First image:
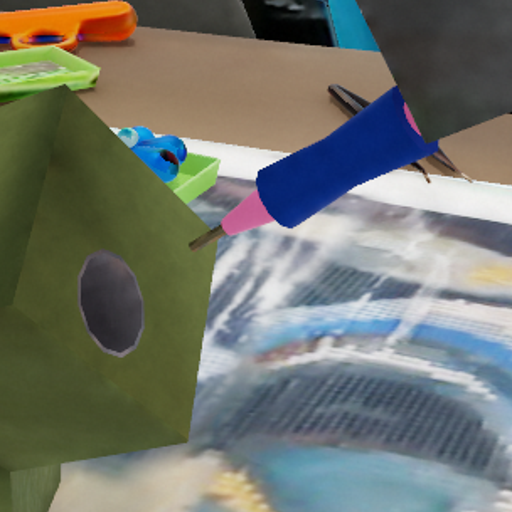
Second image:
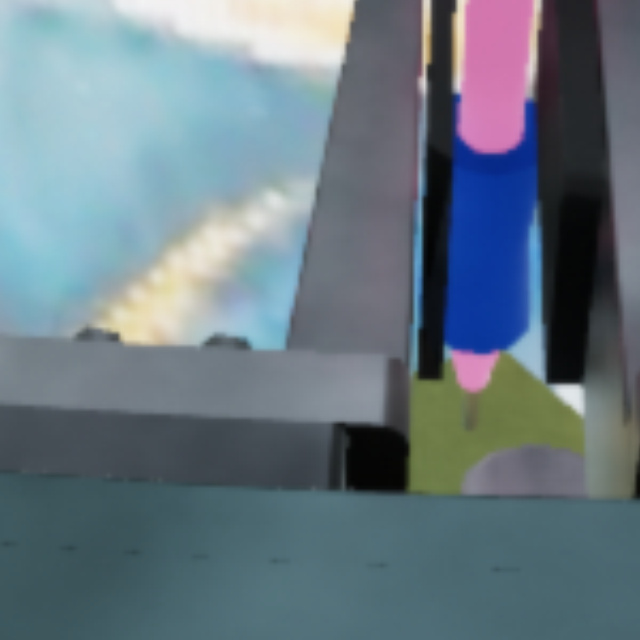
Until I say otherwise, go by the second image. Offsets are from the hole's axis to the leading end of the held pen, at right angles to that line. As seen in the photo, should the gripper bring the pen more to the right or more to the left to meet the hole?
It should bring it more to the right.

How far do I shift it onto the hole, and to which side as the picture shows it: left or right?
8.5 mm to the right

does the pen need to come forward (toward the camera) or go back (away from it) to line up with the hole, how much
back, 4.2 mm

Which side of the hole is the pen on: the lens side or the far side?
the lens side

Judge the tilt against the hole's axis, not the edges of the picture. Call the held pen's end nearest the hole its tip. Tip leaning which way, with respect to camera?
Away from the camera.

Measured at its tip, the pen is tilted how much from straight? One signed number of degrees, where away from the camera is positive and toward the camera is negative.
+13°

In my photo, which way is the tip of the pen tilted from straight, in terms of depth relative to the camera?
Away from the camera
